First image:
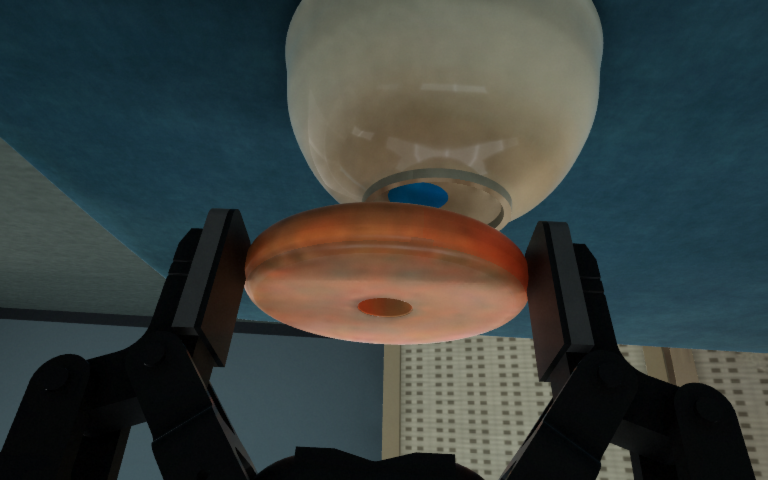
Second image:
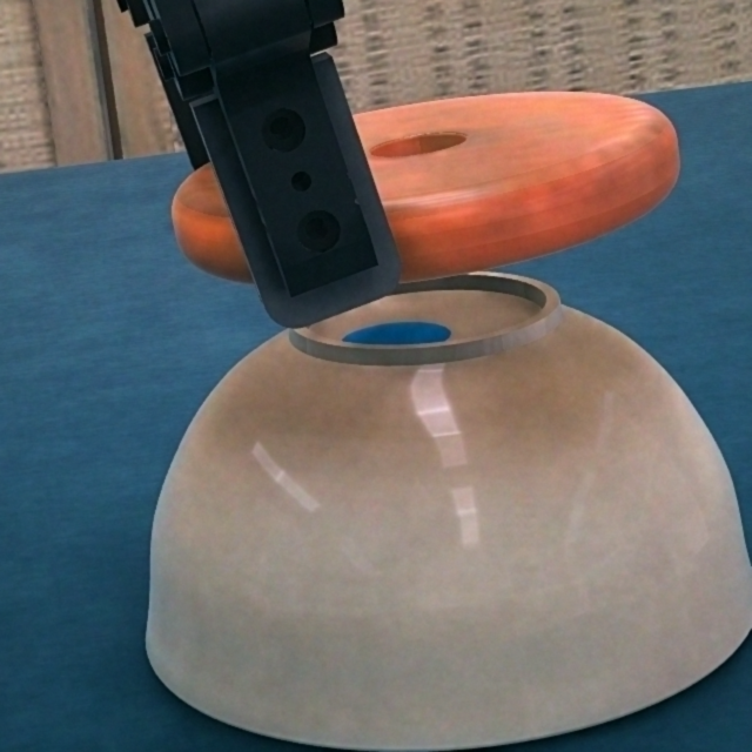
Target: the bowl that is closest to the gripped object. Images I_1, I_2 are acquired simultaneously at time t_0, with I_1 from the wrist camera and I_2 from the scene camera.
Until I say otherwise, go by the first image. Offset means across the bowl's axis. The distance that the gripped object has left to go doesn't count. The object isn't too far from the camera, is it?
No, it isn't.
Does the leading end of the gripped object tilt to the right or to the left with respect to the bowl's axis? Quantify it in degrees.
Left, 1 deg
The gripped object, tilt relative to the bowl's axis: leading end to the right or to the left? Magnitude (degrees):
Left, 1 deg
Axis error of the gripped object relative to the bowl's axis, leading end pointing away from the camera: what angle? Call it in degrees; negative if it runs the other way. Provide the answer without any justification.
4
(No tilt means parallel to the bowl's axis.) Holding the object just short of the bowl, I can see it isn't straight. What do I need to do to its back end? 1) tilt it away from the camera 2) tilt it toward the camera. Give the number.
1
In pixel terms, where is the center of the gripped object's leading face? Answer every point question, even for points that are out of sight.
[386, 268]
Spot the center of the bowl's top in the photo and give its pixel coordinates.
[435, 215]
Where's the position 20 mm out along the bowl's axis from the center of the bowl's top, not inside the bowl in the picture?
[434, 270]
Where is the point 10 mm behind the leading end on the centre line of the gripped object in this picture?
[385, 296]
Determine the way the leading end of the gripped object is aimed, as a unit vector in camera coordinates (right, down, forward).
[0.04, -0.89, 0.46]
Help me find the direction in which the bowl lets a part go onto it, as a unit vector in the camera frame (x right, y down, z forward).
[0.06, -0.91, 0.41]
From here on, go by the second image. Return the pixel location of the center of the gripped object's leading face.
[430, 220]
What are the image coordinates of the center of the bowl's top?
[424, 307]
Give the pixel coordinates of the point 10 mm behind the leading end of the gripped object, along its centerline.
[421, 165]
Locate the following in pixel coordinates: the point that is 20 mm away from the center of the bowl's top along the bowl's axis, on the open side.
[415, 202]
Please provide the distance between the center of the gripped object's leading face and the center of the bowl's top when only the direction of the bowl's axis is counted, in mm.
20.1 mm
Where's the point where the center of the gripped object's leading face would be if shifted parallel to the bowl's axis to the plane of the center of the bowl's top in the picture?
[439, 330]
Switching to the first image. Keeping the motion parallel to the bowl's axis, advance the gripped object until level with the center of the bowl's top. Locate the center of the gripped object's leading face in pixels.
[390, 212]
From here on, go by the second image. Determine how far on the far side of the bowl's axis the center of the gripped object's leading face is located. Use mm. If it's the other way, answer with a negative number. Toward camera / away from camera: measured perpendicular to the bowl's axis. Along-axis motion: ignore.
-15.3
